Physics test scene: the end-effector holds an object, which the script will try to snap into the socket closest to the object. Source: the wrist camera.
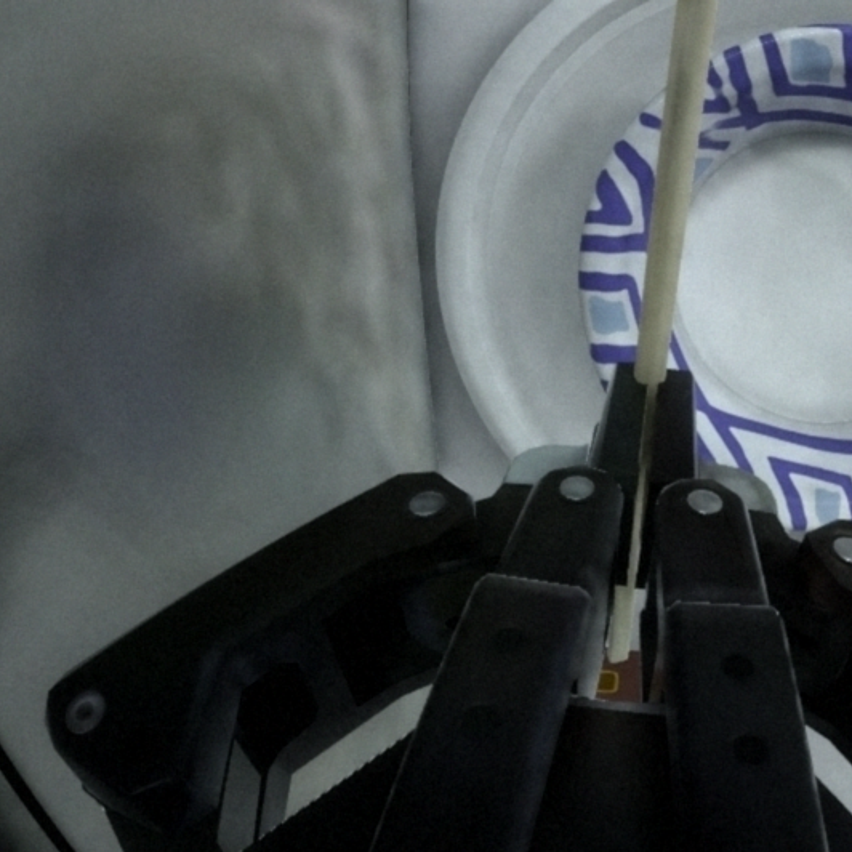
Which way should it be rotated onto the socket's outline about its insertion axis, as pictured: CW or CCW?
CW

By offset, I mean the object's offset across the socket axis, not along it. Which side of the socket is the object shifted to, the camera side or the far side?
The far side, 3.3 mm.

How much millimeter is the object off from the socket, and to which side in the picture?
3.6 mm to the right

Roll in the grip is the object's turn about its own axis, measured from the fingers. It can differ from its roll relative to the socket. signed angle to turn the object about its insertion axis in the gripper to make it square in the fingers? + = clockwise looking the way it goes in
+21°

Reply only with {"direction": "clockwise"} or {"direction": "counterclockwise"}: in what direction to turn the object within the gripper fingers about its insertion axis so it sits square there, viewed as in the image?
{"direction": "clockwise"}
